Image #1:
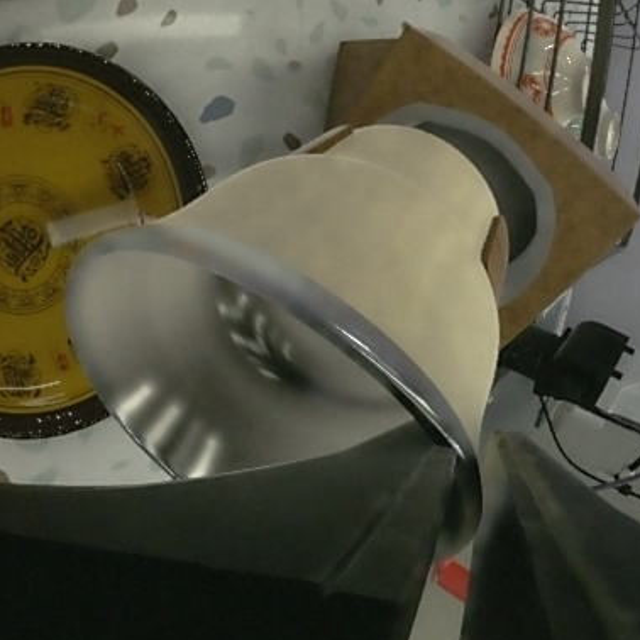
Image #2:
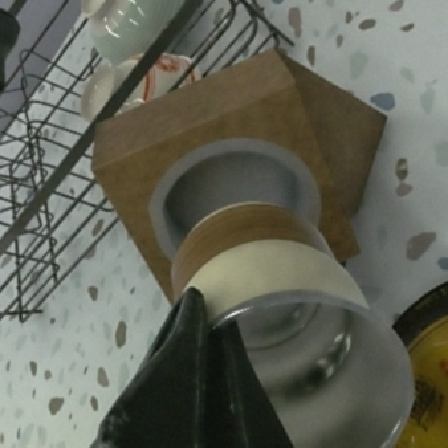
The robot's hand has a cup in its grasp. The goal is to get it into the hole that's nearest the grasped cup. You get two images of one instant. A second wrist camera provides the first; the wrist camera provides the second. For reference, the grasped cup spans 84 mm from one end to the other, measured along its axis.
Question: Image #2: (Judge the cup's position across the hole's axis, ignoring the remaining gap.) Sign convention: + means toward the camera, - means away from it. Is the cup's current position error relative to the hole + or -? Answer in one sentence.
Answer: The error is -.
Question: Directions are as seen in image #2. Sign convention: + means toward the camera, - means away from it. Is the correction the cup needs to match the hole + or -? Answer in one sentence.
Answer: The correction is +.
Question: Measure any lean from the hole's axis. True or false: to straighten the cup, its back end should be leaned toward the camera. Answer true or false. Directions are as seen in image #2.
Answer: false
